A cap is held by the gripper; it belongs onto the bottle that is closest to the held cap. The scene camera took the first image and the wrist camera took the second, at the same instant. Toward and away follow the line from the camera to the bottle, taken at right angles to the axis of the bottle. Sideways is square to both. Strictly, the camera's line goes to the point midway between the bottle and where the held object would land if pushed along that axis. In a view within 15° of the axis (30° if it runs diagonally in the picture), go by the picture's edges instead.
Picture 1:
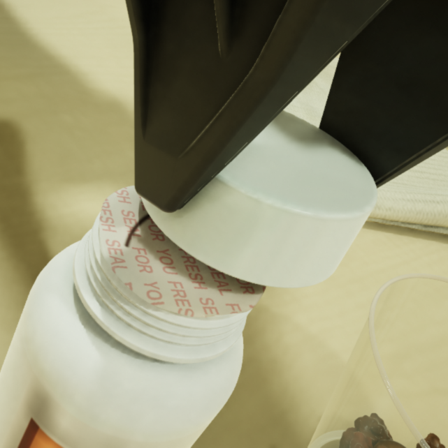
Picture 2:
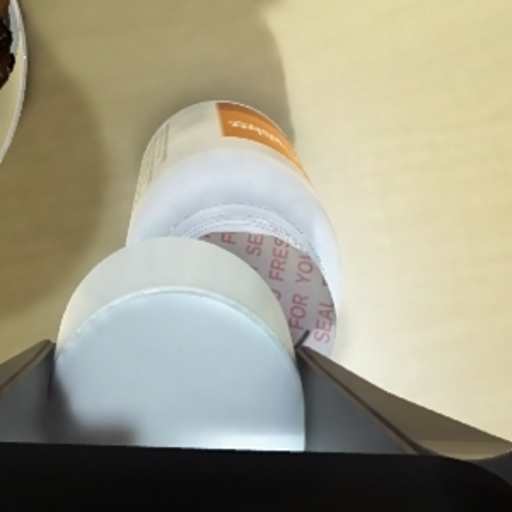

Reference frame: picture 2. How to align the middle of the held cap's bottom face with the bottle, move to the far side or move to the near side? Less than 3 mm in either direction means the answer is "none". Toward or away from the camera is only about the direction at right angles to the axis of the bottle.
none

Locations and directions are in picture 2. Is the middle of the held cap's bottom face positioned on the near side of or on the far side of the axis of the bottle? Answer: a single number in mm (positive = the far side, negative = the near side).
2.2

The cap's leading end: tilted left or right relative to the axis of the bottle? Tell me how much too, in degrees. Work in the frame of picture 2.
Left, 1°

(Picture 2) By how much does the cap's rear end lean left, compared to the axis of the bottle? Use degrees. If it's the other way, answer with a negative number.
-1

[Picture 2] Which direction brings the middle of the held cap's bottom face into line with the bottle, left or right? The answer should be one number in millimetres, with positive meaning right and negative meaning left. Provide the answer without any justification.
12.9

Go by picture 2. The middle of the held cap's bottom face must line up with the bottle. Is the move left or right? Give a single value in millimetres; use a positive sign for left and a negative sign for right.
-12.9

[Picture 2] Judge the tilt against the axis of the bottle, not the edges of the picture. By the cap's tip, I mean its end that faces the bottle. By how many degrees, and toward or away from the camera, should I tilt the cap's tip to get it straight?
5 degrees, away from the camera.

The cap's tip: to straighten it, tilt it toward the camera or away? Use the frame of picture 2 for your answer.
Away, by 5°.
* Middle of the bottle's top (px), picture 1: [186, 245]
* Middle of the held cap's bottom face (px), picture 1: [240, 213]
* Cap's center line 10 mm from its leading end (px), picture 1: [259, 174]
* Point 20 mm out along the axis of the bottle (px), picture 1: [230, 168]
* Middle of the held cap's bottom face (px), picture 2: [174, 354]
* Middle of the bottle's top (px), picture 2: [239, 324]
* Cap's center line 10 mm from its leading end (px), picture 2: [174, 392]
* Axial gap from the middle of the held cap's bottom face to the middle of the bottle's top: 5.5 mm
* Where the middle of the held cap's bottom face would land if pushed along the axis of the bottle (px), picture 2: [174, 338]
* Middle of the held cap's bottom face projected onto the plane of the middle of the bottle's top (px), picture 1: [228, 232]

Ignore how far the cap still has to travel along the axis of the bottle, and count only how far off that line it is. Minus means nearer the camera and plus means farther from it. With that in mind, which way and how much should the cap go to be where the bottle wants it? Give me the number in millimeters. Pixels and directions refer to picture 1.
-11.6 mm
